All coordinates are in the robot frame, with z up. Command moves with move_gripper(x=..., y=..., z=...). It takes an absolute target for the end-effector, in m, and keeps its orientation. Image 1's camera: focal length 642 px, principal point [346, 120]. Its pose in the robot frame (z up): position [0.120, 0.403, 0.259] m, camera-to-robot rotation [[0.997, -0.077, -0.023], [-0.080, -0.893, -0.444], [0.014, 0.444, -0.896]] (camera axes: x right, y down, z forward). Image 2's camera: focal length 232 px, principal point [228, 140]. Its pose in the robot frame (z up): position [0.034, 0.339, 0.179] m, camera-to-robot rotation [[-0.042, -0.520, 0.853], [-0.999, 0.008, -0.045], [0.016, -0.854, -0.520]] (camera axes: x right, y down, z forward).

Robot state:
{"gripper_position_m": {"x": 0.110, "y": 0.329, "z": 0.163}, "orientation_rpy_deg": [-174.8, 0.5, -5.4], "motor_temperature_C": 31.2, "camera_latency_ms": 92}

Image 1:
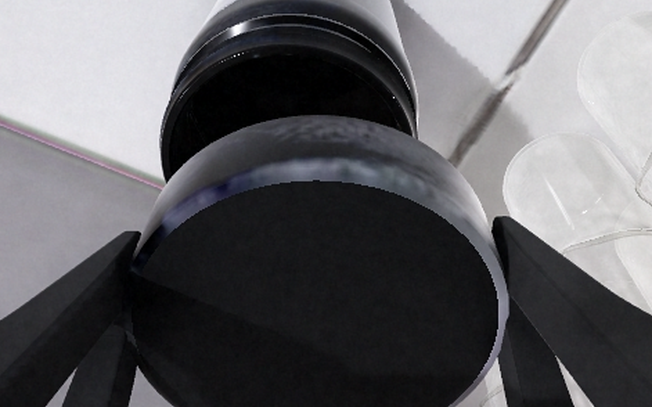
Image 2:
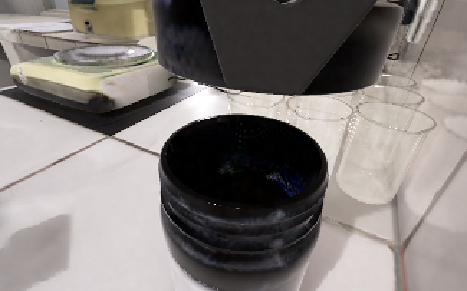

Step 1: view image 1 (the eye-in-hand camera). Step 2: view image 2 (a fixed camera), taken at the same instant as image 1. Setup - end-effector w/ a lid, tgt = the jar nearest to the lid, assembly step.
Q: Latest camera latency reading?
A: 92 ms
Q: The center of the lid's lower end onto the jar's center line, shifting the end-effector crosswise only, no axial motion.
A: move_gripper(x=0.103, y=0.335, z=0.163)
